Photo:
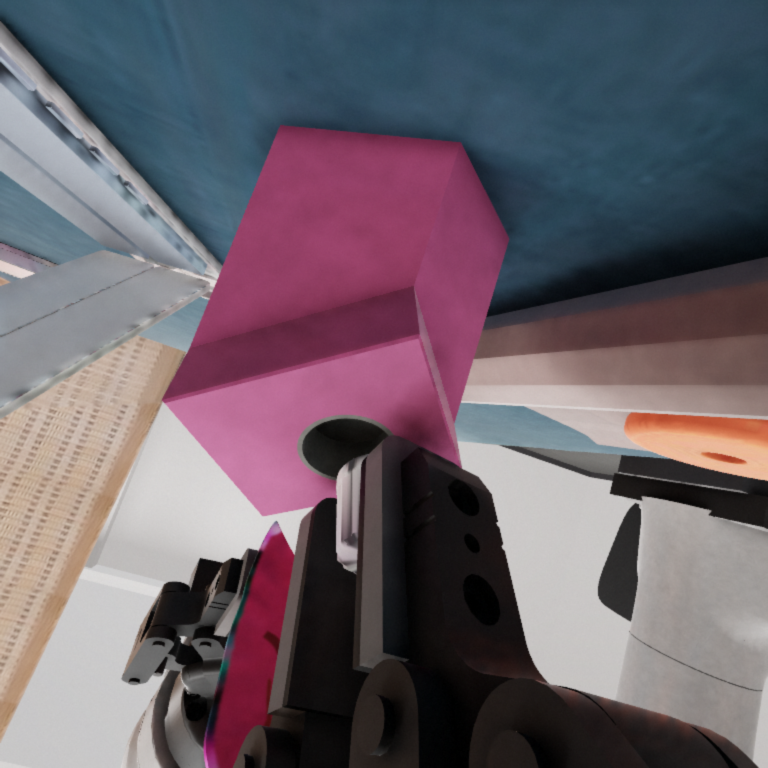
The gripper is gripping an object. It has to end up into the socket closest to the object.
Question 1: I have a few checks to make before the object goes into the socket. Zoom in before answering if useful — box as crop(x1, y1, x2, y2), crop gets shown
crop(240, 350, 500, 610)
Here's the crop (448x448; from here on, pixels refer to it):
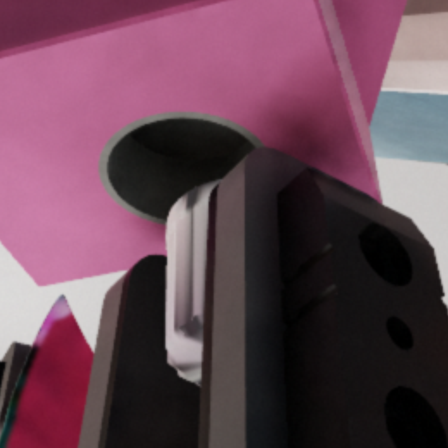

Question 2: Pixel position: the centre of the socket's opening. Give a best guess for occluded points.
(186, 173)

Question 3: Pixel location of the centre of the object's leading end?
(235, 226)

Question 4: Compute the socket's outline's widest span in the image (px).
158

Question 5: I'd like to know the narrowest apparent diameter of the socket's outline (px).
104

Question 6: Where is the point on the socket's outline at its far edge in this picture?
(186, 222)

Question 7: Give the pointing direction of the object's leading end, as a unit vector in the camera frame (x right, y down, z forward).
[-0.03, -0.59, 0.81]

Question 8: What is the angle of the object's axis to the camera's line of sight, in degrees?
49

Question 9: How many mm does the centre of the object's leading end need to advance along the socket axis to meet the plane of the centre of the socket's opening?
3.4 mm

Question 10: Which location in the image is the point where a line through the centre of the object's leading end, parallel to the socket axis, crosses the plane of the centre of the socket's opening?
(235, 205)

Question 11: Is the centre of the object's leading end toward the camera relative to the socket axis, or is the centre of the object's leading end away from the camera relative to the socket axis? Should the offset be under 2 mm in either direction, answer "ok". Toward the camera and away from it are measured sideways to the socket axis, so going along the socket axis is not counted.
away

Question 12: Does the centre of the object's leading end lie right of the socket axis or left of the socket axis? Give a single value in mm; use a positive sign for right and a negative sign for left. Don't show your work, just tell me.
6.2

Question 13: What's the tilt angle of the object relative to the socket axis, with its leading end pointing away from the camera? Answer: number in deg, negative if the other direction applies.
5

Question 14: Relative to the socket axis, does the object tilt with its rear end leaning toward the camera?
yes

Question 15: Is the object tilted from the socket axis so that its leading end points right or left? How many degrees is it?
1 deg left

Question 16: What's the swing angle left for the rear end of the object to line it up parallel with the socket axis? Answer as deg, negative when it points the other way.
1
